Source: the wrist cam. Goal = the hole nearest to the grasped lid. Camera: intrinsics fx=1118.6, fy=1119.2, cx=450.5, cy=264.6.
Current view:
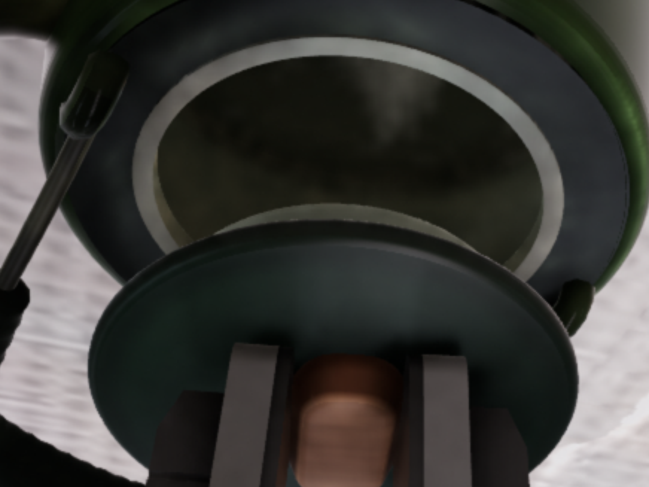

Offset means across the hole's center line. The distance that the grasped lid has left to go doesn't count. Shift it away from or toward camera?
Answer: Toward

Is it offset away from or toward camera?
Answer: Away

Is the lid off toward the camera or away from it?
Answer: away

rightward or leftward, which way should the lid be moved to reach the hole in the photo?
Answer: leftward

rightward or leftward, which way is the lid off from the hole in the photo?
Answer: rightward

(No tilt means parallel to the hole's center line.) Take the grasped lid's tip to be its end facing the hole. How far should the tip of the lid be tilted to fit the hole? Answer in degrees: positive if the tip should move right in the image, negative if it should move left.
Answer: +2°

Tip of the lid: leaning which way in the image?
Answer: Left

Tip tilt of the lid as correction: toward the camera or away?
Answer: As correction, the tip should be tilted 3° toward the camera.

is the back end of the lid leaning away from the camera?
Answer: no
